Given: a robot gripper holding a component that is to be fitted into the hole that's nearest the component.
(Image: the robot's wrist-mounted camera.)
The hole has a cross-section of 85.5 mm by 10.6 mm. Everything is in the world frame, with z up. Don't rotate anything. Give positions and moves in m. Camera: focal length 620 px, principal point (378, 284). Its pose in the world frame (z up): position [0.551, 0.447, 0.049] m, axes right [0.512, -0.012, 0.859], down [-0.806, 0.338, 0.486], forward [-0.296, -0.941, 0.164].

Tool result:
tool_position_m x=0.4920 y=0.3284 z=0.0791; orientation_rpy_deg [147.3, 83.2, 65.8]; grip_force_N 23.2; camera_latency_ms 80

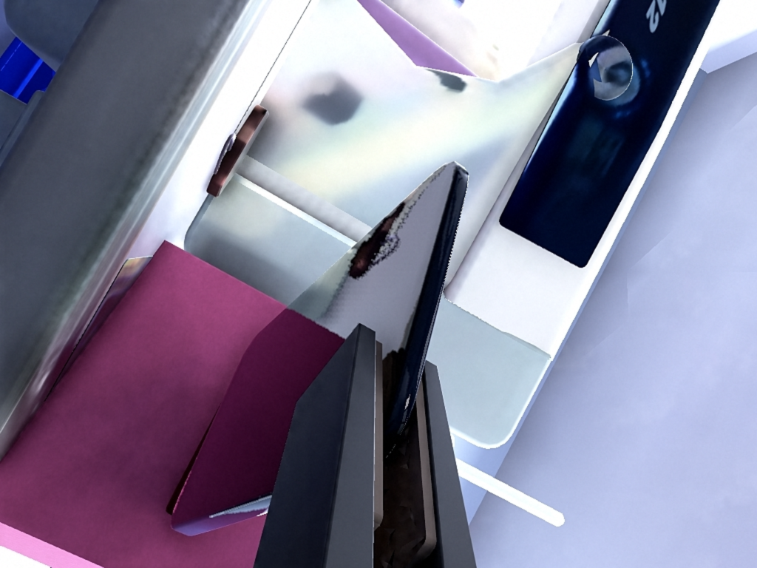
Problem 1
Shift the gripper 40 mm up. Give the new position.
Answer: x=0.4920 y=0.3284 z=0.1191
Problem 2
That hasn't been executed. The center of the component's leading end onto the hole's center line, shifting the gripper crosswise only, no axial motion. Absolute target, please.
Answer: x=0.4962 y=0.3217 z=0.0800
